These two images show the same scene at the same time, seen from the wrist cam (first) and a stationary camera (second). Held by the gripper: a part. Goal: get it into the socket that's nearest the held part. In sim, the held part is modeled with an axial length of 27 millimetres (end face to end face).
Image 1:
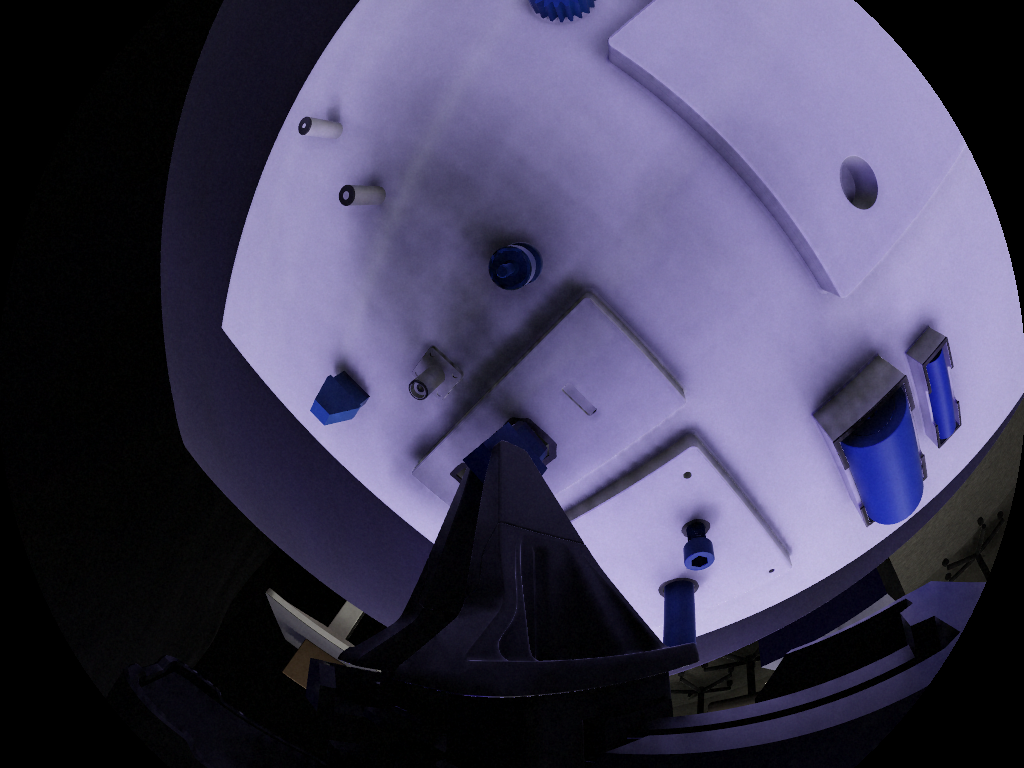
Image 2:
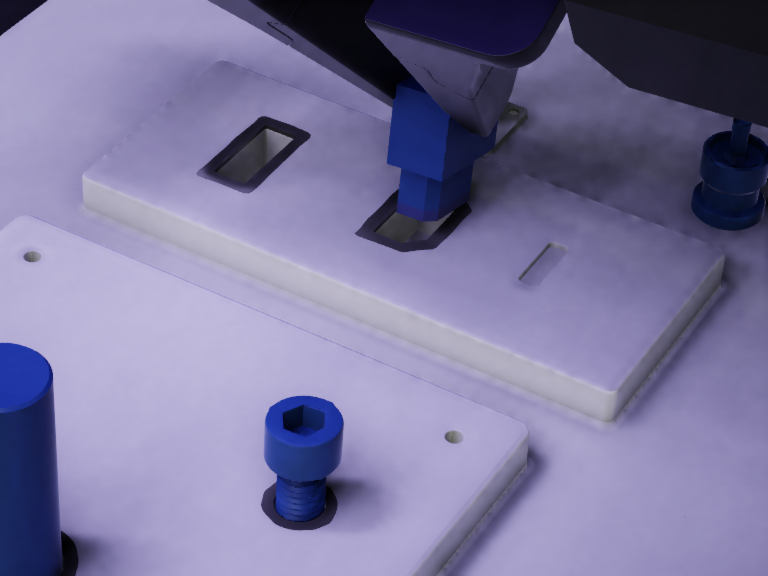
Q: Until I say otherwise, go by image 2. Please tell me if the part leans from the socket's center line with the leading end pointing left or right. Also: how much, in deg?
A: Left, 2°
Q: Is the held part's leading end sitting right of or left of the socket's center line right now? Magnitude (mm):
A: Right, 3.0 mm
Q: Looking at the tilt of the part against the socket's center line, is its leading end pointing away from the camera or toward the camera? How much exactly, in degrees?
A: Toward, 12°
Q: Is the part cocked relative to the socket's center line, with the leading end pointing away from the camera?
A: No
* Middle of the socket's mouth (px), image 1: (529, 441)
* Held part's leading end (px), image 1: (529, 440)
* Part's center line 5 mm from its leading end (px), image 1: (523, 446)
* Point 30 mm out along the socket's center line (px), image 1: (506, 493)
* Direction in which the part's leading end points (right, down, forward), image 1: [0.47, -0.31, 0.83]
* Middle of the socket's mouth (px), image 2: (418, 215)
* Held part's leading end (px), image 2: (435, 204)
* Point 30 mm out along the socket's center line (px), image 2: (428, 87)
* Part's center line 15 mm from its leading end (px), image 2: (443, 133)
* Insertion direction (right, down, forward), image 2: [-0.05, 0.77, 0.63]
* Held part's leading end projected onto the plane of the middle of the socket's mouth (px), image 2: (434, 216)
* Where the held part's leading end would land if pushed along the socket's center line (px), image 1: (531, 435)
